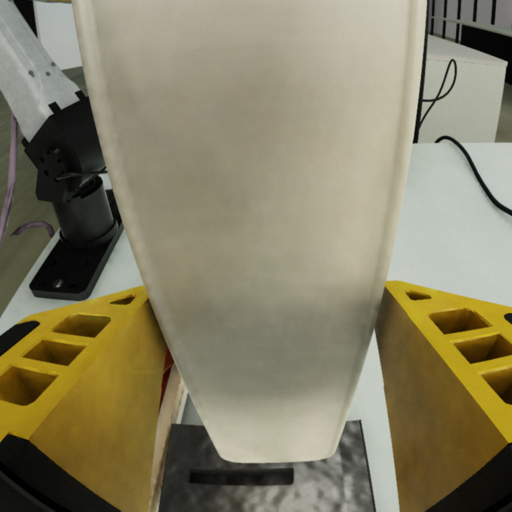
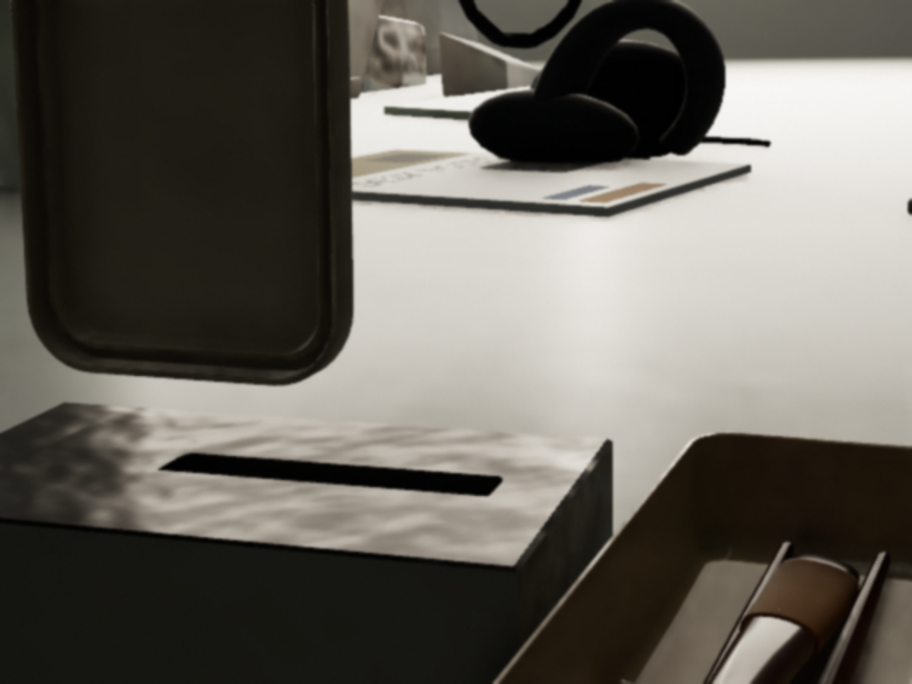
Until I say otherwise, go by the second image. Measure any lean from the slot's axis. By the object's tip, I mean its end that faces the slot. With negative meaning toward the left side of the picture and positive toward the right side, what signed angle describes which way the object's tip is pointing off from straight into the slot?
-2°

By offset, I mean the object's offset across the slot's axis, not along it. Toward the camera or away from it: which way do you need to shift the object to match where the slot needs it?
Toward

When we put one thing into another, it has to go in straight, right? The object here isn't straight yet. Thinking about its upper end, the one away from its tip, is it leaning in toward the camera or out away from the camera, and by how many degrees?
Out away from the camera, 3 degrees.

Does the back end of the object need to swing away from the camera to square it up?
No

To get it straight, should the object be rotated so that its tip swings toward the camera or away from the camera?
Away from the camera

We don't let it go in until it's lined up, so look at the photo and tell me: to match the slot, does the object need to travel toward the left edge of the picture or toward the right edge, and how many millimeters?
Toward the right edge, 20.9 mm

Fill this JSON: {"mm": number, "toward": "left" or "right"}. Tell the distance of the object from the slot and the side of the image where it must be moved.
{"mm": 20.9, "toward": "right"}
